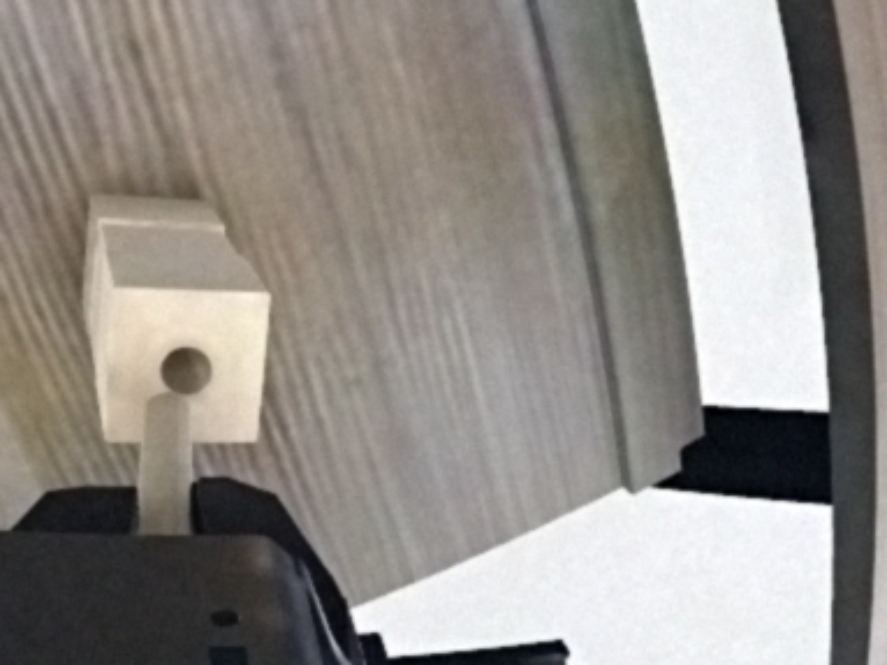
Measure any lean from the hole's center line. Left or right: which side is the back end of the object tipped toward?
Left

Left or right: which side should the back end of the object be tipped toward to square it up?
Right

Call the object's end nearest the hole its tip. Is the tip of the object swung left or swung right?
It's swung right.

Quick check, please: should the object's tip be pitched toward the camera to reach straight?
No

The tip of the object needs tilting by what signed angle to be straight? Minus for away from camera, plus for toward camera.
-2.3°

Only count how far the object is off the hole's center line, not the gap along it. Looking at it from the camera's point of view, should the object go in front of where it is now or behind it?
front

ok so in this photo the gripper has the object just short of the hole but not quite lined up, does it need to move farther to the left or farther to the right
farther to the right
